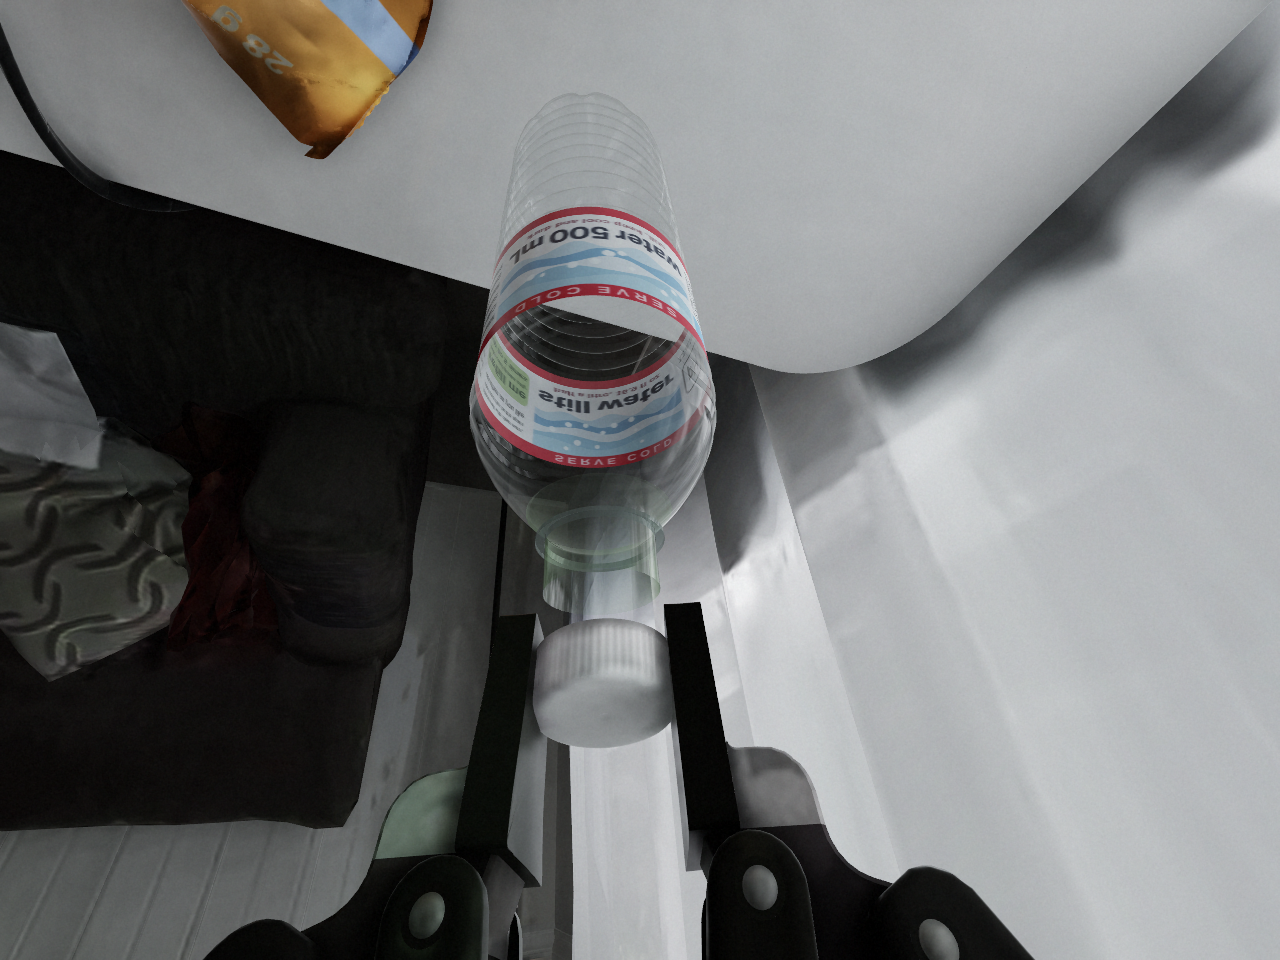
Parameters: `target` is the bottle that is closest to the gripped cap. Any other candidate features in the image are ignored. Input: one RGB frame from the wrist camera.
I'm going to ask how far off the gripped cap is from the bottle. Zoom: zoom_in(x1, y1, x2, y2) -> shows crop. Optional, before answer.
zoom_in(390, 430, 750, 790)
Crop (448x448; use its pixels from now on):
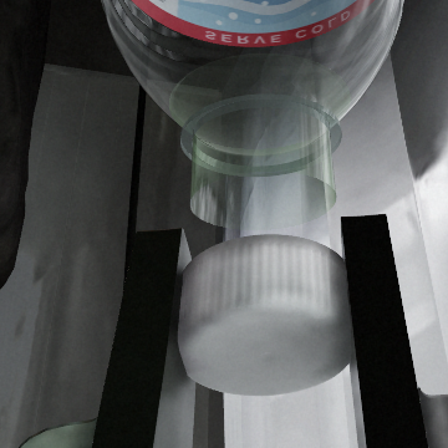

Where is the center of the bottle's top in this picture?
[262, 143]

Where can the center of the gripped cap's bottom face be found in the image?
[266, 287]

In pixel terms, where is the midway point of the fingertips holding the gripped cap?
[266, 253]

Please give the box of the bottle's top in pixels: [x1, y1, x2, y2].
[179, 101, 341, 178]

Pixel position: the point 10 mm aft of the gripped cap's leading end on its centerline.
[267, 349]

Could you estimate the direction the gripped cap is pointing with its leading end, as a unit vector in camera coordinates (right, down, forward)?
[-0.07, -0.62, 0.78]

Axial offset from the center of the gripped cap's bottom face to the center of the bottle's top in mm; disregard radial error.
23.2 mm

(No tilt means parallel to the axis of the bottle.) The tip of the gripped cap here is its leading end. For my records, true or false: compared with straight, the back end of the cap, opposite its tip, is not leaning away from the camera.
True

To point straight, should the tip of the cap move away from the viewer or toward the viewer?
toward

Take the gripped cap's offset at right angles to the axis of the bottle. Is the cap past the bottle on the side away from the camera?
Yes

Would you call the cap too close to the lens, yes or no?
No

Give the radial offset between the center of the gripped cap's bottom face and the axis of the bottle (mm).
4.2
